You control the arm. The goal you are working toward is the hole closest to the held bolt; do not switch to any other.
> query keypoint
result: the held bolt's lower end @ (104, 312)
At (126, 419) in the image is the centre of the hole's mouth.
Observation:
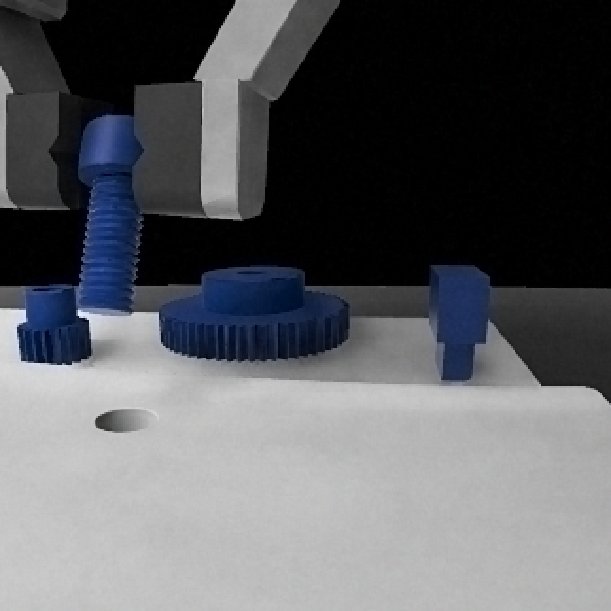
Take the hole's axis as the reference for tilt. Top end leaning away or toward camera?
away
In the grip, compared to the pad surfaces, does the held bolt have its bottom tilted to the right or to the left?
right
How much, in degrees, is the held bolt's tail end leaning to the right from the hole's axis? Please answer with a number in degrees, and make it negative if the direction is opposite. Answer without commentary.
10
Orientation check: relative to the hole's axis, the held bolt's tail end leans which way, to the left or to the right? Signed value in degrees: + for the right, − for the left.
10
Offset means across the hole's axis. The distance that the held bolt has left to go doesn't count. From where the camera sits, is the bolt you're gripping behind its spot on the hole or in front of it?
Behind
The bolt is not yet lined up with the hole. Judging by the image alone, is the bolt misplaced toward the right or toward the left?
Toward the left
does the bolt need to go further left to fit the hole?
no
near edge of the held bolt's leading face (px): (106, 308)
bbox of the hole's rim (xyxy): [95, 407, 155, 431]
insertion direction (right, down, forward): [0.06, 0.98, 0.19]
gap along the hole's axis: 16 mm
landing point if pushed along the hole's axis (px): (114, 416)
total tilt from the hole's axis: 21°
